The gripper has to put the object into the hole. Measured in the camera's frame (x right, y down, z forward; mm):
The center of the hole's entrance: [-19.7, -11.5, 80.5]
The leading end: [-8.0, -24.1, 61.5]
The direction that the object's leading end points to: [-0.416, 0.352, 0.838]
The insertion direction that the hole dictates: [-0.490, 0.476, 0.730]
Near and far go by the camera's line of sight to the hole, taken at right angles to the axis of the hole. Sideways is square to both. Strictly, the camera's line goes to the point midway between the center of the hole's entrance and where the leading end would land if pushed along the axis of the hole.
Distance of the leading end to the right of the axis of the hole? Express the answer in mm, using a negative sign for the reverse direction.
-1.0
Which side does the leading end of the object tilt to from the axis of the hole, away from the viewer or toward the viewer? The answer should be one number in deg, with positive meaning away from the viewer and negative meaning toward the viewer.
+10
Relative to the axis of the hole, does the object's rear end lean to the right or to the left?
left
